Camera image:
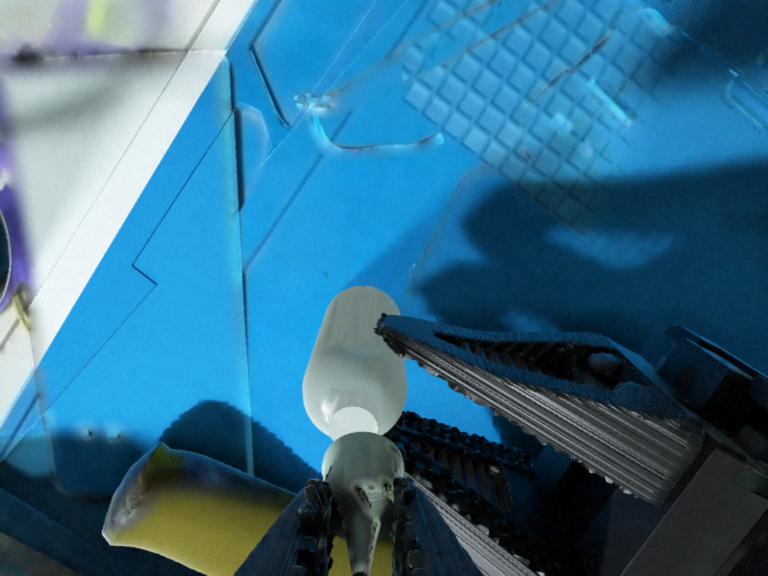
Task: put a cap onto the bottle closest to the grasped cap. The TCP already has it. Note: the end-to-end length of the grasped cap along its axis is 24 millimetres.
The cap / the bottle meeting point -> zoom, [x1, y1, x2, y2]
[250, 256, 570, 576]
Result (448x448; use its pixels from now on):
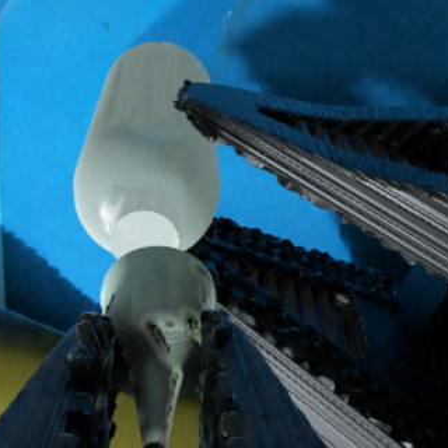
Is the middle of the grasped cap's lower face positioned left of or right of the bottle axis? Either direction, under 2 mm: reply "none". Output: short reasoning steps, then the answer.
Leading end at [158, 292], bottle at [144, 241]
Gap along the axis ≈ 20.7 mm
Pushed straight on, it lands at [163, 216]
Its miss has a component of 16.4 px right
Scale that way ≈ 6.39 px/mm
Offset = 16.4 / 6.39 = 2.6 mm
Final answer: right
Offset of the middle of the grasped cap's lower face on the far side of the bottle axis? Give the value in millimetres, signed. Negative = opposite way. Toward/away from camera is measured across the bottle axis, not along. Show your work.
Leading end at [158, 292], bottle at [144, 241]
Gap along the axis ≈ 20.7 mm
Pushed straight on, it lands at [163, 216]
Its miss has a component of 26.6 px toward the camera
Scale that way ≈ 5.77 px/mm
Offset = 26.6 / 5.77 = 4.6 mm
Final answer: -4.6
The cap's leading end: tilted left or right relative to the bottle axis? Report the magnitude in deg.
left, 1°
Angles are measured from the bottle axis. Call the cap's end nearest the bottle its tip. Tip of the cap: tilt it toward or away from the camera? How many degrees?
Away, 8°
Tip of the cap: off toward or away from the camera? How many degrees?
Toward, 8°
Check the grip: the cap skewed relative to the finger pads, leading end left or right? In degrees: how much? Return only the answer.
0°
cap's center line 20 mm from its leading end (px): [154, 419]
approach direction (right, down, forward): [0.00, -0.26, 0.96]
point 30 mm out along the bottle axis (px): [131, 367]
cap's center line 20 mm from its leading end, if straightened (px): [152, 398]
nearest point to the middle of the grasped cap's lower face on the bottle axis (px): [136, 321]
